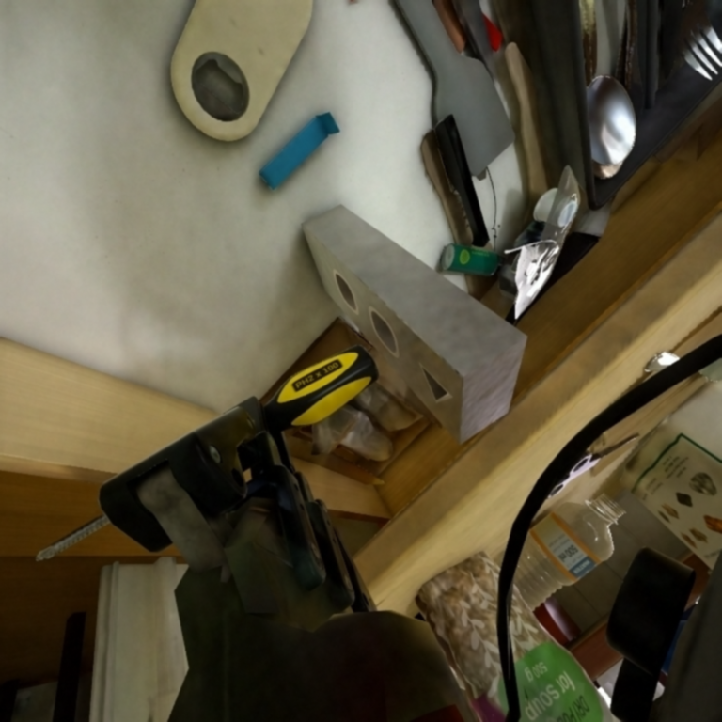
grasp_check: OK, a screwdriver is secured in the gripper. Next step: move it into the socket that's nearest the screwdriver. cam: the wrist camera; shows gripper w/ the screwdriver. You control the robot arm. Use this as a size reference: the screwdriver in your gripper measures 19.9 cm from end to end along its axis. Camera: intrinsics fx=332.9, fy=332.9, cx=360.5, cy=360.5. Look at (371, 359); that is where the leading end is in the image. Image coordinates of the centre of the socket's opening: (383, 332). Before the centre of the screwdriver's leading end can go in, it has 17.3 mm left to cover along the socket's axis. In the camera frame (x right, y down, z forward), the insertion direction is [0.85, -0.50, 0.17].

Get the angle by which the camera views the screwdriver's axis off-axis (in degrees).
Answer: 79°

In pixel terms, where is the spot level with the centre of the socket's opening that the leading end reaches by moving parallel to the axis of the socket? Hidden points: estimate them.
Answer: (395, 345)

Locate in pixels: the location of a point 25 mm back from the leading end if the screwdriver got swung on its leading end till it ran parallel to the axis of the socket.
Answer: (335, 380)

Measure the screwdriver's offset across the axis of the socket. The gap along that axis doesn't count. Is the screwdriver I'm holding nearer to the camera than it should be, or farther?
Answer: It's nearer than it should be.

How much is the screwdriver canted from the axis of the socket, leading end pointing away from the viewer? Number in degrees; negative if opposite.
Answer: -1

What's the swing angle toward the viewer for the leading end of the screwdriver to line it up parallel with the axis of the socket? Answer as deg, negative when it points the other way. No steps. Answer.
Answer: -1
